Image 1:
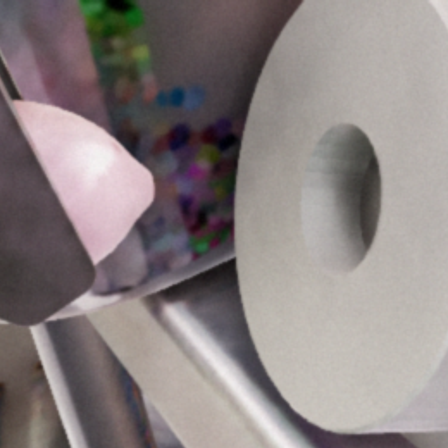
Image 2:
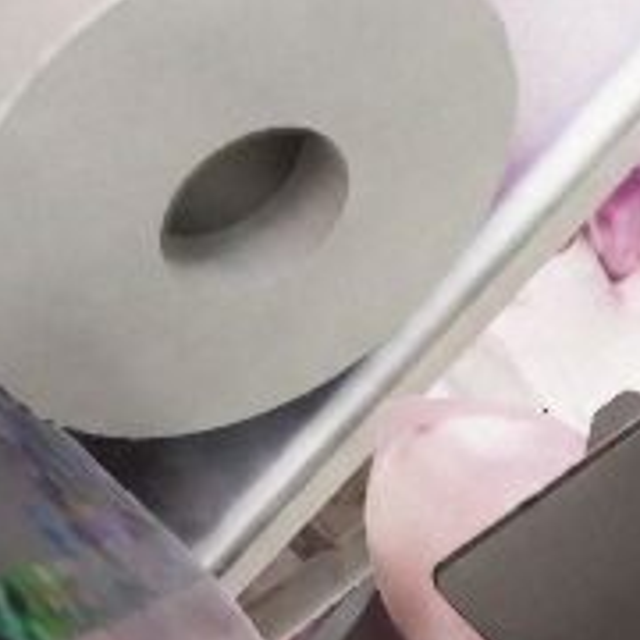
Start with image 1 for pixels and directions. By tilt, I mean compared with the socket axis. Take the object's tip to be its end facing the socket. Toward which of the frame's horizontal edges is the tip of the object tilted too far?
Toward the top edge
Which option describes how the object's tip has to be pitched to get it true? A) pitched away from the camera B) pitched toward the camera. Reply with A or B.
A
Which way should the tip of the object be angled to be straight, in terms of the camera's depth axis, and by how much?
Away from the camera, 3°
